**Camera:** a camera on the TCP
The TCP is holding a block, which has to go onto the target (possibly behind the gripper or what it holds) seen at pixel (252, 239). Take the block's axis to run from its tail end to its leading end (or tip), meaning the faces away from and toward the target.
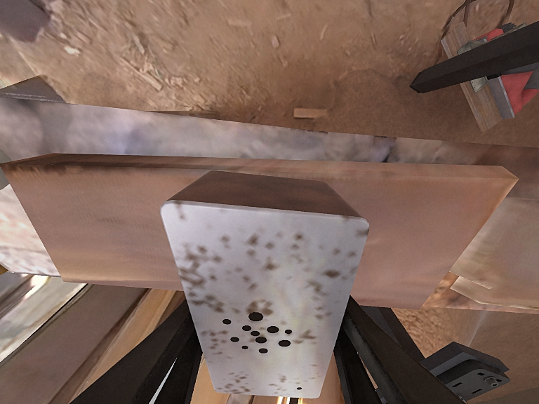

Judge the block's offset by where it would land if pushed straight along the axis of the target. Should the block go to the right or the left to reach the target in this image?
The left
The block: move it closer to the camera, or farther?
Farther
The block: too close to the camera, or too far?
Too close
